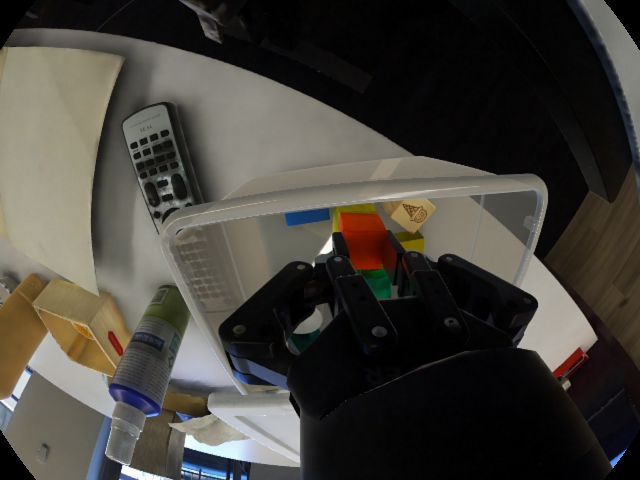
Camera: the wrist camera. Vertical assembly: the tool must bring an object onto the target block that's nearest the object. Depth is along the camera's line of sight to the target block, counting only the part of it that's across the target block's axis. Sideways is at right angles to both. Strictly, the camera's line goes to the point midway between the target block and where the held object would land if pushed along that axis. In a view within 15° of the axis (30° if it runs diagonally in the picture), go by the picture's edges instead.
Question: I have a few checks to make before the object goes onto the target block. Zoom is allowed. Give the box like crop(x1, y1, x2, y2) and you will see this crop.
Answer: crop(310, 190, 410, 290)
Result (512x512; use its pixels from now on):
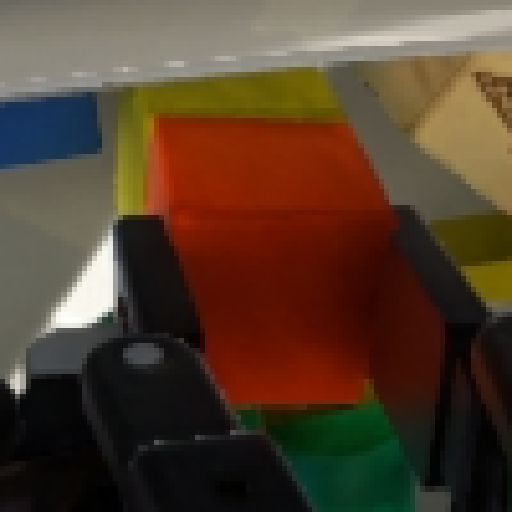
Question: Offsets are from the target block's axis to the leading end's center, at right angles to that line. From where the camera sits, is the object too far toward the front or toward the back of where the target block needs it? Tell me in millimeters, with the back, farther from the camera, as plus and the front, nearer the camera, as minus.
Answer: -2.2 mm
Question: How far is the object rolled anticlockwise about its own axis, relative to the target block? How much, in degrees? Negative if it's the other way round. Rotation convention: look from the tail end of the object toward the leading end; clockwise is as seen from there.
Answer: -2
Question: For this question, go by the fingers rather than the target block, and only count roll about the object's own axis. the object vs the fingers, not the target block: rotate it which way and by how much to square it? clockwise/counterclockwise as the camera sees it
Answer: counterclockwise, 3°
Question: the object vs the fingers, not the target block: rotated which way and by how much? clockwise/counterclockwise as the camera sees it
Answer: clockwise, 3°
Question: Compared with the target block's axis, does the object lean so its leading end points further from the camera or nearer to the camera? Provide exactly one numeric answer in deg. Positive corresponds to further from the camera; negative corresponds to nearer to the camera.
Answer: 0
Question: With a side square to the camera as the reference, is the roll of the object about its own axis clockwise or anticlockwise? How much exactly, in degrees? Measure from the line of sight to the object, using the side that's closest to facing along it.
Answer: Clockwise, 24 degrees
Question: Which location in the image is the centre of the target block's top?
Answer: (242, 206)
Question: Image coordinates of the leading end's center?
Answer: (241, 208)
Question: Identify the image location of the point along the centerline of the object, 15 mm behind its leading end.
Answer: (261, 262)
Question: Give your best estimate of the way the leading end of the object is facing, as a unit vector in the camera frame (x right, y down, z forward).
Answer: [-0.06, -0.52, 0.85]
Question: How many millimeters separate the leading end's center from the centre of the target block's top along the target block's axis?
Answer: 4.2 mm
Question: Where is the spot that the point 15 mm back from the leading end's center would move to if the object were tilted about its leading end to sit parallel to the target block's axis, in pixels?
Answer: (263, 261)
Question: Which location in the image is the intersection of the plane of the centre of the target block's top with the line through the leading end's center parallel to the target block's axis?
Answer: (236, 195)
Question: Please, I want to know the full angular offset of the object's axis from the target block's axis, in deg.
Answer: 1 degree
